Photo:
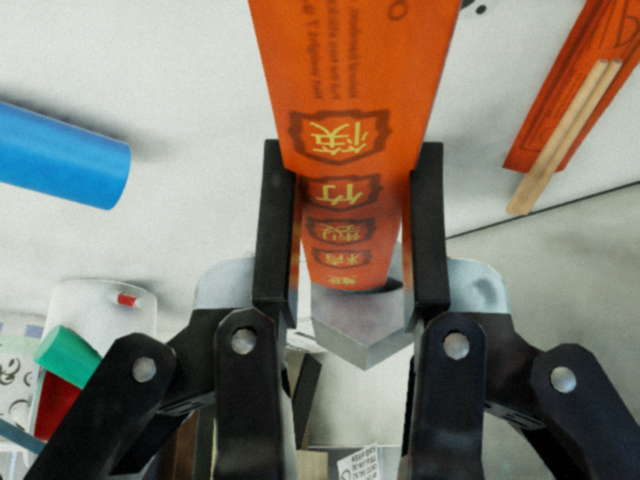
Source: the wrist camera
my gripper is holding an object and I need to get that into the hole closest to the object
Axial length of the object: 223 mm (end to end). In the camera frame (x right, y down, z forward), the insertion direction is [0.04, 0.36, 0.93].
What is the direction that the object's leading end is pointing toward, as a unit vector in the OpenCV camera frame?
[0.04, 0.29, 0.96]
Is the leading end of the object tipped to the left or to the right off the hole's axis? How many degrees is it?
left, 1 deg
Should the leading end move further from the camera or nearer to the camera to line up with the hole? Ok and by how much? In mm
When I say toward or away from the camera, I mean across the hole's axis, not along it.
further, 0.9 mm
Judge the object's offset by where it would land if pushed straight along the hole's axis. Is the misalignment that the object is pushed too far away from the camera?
No
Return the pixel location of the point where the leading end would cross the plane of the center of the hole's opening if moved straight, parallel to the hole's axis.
[347, 285]
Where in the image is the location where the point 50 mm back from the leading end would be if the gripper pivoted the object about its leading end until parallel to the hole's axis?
[347, 232]
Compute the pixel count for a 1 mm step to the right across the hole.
2.8
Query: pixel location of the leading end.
[347, 283]
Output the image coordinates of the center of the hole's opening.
[366, 283]
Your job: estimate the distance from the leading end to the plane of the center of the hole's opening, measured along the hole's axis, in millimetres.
2.3 mm
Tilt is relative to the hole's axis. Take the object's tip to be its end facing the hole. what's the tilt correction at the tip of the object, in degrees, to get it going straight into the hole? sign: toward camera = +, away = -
+4°
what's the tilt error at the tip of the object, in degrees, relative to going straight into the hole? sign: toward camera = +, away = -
-4°
